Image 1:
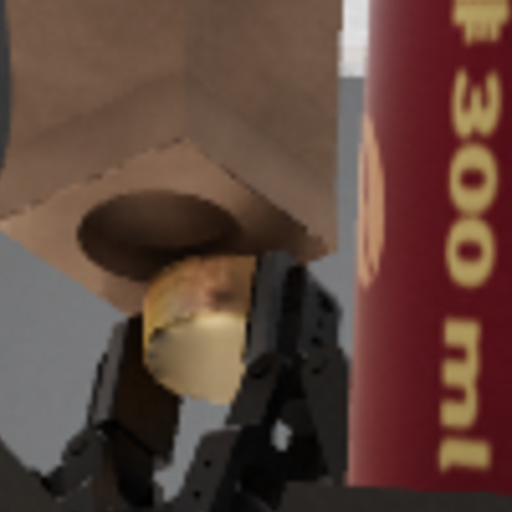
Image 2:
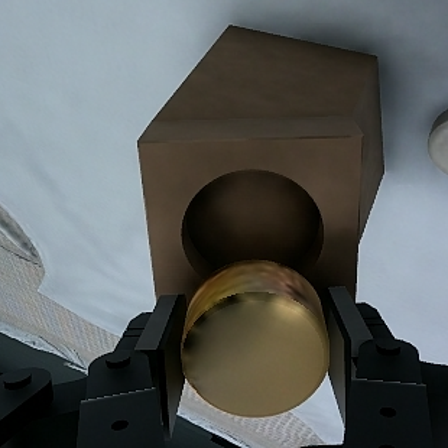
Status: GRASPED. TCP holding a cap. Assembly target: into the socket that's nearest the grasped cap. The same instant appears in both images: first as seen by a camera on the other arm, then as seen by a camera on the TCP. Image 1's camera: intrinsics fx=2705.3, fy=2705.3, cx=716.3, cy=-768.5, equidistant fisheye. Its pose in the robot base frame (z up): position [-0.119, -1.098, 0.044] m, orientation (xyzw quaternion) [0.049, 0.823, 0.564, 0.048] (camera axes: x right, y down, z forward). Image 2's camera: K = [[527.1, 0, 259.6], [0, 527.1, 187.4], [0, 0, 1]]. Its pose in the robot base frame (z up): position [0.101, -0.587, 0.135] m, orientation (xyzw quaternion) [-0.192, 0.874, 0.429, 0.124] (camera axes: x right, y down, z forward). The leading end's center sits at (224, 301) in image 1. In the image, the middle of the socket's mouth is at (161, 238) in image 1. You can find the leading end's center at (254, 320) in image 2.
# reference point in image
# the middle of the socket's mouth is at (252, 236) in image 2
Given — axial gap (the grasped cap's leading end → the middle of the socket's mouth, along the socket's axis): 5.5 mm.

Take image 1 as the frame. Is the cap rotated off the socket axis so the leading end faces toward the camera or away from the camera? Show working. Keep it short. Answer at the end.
If it were straight, the cap would be seen about 57° from end-on
It's seen about 54° from end-on
Its back end leans 57 - 54 = 3° toward the camera, so its leading end points away from the camera
=> Away
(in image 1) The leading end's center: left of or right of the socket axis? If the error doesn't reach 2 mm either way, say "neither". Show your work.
Leading end at (224, 301), socket at (161, 238)
Gap along the axis ≈ 5.5 mm
Pushed straight in, it lands at (224, 283)
Its miss has a component of 63.6 px right
Scale that way ≈ 4.03 px/mm
Offset = 63.6 / 4.03 = 15.8 mm
=> Right
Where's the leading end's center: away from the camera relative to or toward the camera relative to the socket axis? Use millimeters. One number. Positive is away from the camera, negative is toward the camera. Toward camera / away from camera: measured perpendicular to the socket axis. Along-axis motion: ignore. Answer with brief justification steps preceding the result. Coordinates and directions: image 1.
Image 1: leading end at (224, 301), socket at (161, 238)
Image 2: leading end at (254, 320), socket at (252, 236)
Let g be the gap along the axis, d the offset away from image 1's camera, and s the offset to the right in image 1
s ≈ 15.8 mm
In image 1 it looks 15.5 mm out along the axis: 0.83 g + 0.56 d - 0.01 s = 15.5
In image 2 it looks 0.9 mm across the axis (right is positive): -0.6 d + 0.8 s = 0.9
Solving: g = 5.7 mm, d = 19.6 mm
=> 19.6
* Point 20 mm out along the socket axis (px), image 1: (160, 306)
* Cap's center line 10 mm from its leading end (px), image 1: (224, 333)
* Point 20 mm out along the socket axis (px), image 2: (252, 272)
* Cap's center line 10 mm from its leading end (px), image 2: (255, 340)
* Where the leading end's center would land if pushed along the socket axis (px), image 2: (254, 309)
